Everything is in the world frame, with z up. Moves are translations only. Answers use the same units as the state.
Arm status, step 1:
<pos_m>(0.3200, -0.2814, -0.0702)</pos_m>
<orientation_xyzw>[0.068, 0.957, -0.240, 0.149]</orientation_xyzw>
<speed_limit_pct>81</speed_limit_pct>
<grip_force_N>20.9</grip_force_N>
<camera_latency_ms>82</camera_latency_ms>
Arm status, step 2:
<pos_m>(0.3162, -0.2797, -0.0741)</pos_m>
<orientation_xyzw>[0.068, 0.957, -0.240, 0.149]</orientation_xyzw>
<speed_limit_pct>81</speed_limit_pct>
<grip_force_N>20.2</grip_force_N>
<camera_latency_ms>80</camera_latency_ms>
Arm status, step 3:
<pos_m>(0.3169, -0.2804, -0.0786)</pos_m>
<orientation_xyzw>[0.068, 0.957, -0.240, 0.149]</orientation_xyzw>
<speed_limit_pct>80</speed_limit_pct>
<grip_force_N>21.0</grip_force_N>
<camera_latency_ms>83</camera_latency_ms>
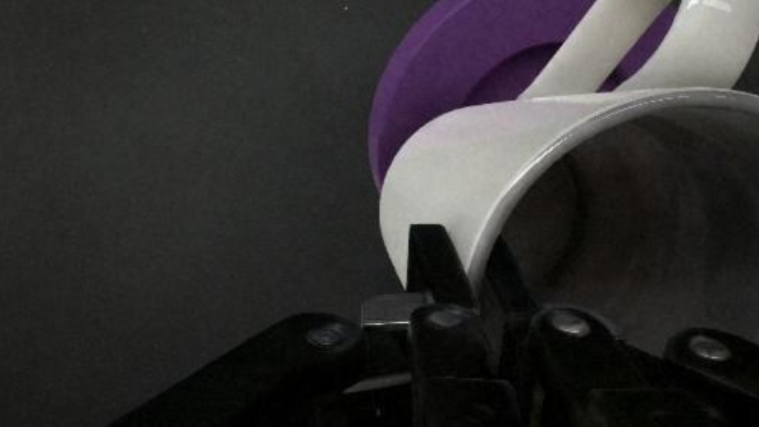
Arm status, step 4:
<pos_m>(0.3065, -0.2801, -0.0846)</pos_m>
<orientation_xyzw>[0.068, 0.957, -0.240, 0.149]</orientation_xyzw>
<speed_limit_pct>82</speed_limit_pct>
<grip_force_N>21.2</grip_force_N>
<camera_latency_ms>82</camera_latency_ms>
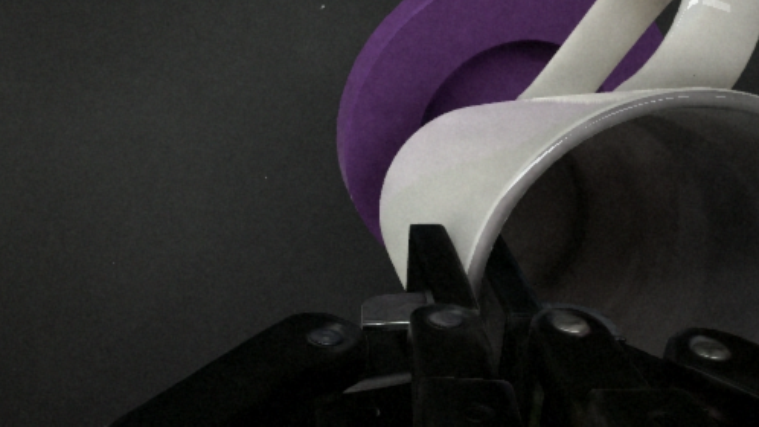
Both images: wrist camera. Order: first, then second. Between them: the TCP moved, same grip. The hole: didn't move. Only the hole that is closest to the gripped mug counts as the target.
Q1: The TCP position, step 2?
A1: (0.3162, -0.2797, -0.0741)
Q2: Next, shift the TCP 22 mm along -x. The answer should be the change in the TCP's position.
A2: (-0.0220, 0.0000, 0.0000)
